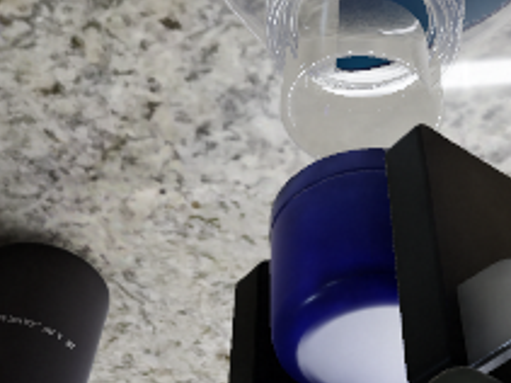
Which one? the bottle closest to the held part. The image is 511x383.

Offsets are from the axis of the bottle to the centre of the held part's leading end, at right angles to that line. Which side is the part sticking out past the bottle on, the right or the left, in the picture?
right

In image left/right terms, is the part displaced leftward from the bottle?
No

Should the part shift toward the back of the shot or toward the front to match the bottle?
Toward the front

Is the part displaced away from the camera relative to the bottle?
Yes

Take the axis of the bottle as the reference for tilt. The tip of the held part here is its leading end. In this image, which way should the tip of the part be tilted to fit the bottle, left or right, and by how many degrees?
Right, 5 degrees

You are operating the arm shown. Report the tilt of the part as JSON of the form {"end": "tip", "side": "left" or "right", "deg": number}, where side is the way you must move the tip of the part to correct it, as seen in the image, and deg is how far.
{"end": "tip", "side": "right", "deg": 5}
